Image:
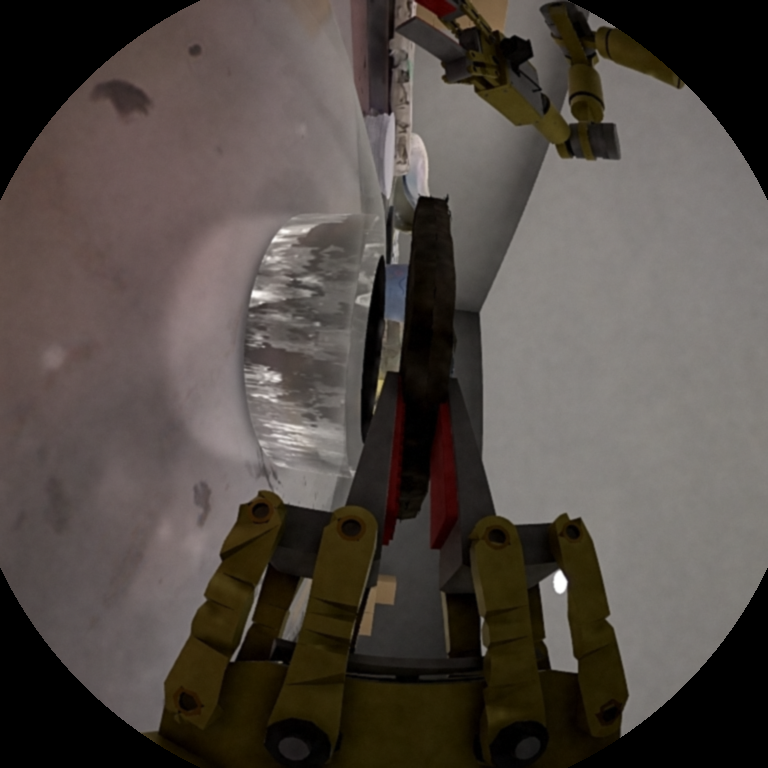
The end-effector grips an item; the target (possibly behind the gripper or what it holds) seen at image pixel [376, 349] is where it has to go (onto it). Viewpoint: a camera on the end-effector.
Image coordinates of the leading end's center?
[399, 362]
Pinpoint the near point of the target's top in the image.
[365, 346]
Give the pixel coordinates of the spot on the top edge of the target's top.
[385, 259]
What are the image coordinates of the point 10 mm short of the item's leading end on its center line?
[414, 363]
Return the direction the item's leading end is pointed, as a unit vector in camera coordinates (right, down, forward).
[-0.99, -0.10, 0.04]
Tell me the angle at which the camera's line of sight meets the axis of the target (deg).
85
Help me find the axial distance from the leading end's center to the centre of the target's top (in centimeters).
1.7
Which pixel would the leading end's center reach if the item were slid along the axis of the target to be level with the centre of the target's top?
[373, 359]
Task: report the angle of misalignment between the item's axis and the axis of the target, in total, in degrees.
0
